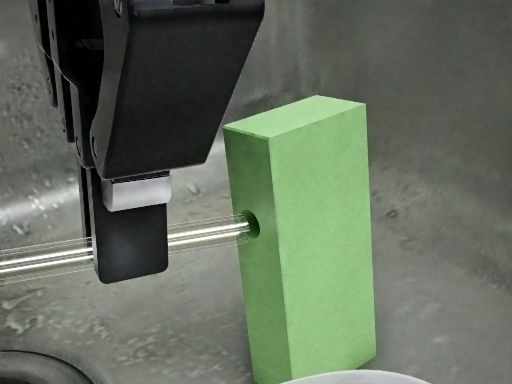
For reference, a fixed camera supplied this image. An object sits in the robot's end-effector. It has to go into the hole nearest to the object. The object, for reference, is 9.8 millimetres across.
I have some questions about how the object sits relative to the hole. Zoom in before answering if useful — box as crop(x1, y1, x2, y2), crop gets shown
crop(150, 140, 310, 300)
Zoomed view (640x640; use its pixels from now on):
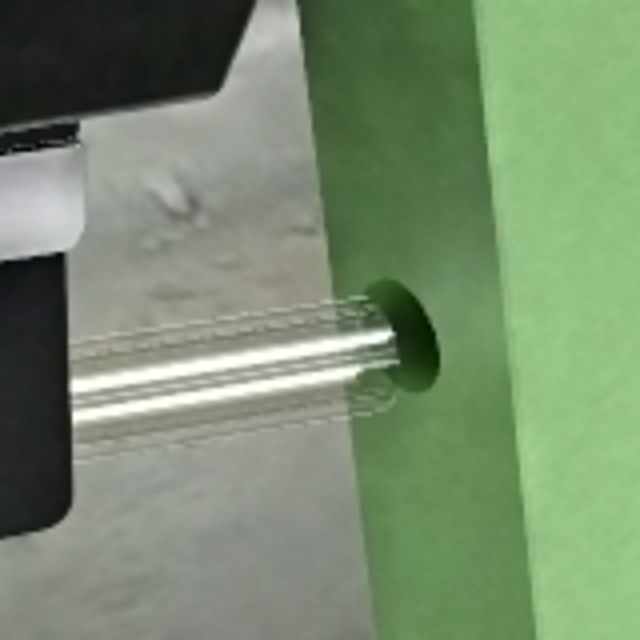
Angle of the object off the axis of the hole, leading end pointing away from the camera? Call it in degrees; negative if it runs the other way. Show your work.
If it were straight, the object would be seen about 58° from end-on
It's seen about 67° from end-on
Its back end leans 67 - 58 = 9° farther from the camera, so its leading end points closer to the camera
So: -9
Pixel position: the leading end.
(376, 353)
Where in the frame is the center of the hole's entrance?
(399, 335)
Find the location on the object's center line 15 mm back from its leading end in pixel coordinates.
(210, 380)
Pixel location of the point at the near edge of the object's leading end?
(397, 341)
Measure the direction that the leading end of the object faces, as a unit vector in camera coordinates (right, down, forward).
[0.90, -0.12, 0.42]
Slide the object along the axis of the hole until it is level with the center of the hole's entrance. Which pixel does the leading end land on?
(402, 342)
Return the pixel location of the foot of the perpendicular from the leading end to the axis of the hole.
(373, 347)
